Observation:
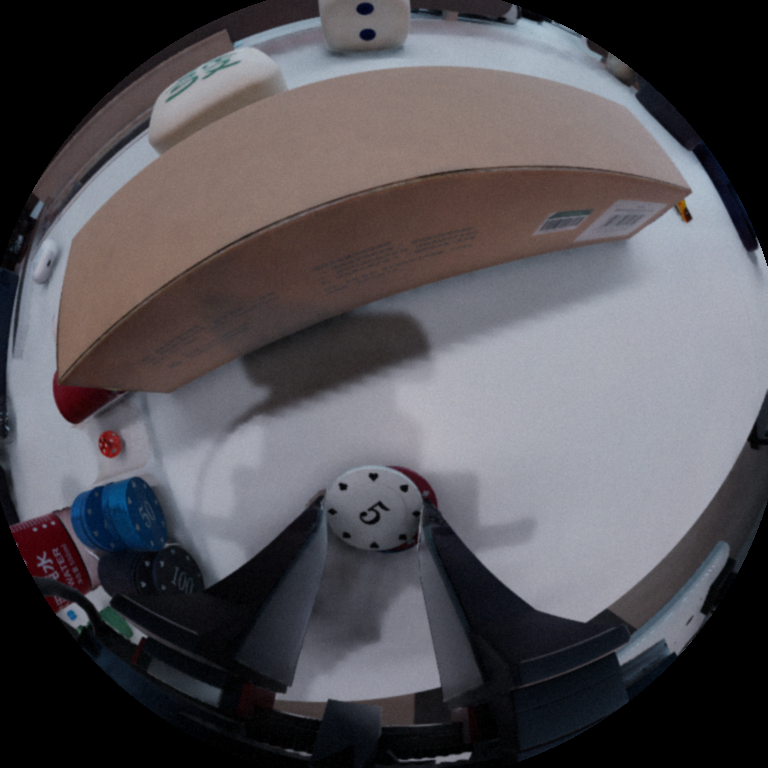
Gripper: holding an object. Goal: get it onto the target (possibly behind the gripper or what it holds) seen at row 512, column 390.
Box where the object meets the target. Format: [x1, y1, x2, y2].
[250, 380, 490, 620]
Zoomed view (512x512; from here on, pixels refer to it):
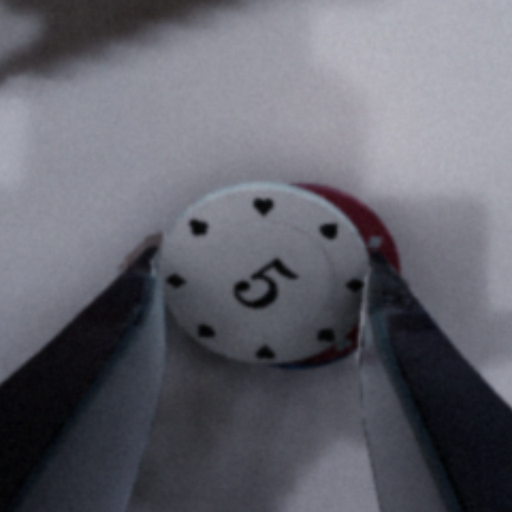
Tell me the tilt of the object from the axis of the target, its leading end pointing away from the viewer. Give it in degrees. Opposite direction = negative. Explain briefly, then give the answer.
Leading end at (264, 275)
10 mm back along its center line: (261, 304)
If it were straight, that would be at (262, 298)
The difference has a component of 6.1 px away from the viewer
At about 5.08 px/mm, that's 6.1 / 5.08 = 1.2 mm
Its back end leans asin(1.2 / 10) = 7° that way, so its leading end points toward the viewer
So: -7
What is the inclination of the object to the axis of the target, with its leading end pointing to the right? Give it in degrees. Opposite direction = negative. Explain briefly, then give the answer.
Leading end at (264, 275)
10 mm back along its center line: (261, 304)
If it were straight, that would be at (262, 298)
The difference has a component of 1.3 px to the left
At about 5.9 px/mm, that's 1.3 / 5.9 = 0.2 mm
Its back end leans asin(0.2 / 10) = 1° that way, so its leading end points to the right
So: +1
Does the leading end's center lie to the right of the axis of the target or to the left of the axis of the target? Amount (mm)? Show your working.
Leading end at (264, 275), target at (300, 282)
Gap along the axis ≈ 2.8 mm
Pushed straight on, it lands at (265, 270)
Its miss has a component of 35.3 px to the left
Scale that way ≈ 5.26 px/mm
Offset = 35.3 / 5.26 = 6.7 mm
So: Left, 6.7 mm
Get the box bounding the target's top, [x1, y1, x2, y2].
[198, 186, 401, 365]
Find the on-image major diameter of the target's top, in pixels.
203 px
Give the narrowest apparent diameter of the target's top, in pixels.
177 px
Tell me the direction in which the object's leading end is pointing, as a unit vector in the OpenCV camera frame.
[0.03, -0.08, 1.00]
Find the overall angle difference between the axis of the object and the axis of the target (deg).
7°
